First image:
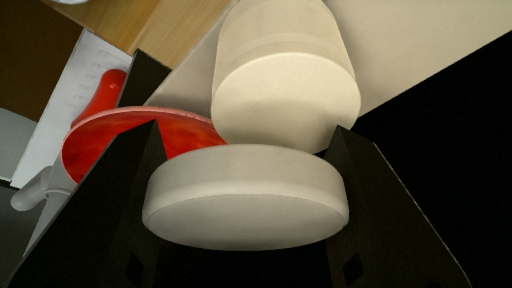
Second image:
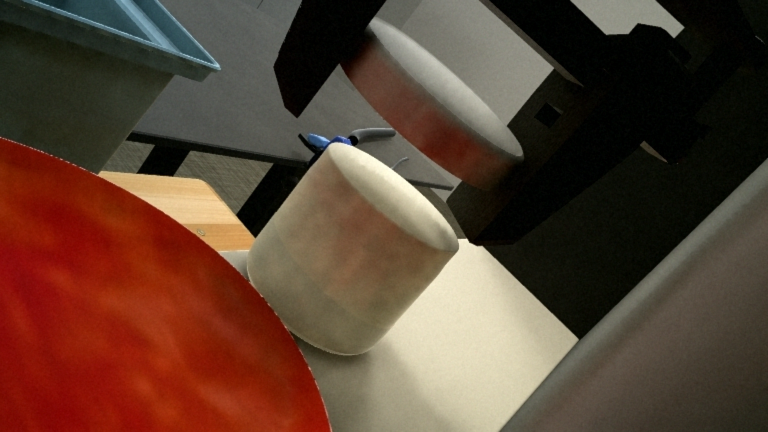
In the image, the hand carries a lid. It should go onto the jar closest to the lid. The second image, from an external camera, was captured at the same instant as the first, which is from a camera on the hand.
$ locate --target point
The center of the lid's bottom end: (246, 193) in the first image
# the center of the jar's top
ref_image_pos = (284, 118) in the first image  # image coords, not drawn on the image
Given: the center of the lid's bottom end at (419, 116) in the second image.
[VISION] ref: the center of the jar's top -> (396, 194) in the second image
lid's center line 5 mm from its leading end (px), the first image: (246, 213)
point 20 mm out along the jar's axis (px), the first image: (291, 183)
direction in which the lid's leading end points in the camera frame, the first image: [-0.02, -0.84, 0.54]
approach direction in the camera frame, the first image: [-0.01, -0.78, 0.62]
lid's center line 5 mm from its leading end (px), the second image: (435, 98)
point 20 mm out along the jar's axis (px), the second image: (450, 129)
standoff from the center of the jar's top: 19 mm
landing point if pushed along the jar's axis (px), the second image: (366, 183)
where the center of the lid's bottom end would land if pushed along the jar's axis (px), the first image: (247, 133)

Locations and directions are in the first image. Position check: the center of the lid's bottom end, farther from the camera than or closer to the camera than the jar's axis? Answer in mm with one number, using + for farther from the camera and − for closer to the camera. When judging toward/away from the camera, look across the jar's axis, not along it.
6

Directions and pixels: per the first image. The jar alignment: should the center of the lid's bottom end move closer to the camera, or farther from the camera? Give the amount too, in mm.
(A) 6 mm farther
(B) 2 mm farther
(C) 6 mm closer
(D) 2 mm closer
C

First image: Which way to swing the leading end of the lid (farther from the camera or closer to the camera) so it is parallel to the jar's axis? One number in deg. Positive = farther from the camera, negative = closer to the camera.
6

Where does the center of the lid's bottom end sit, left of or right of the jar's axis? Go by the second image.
left

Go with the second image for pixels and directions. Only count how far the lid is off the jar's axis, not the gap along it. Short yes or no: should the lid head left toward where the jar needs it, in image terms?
No

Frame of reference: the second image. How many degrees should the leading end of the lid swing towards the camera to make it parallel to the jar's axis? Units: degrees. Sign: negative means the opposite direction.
5
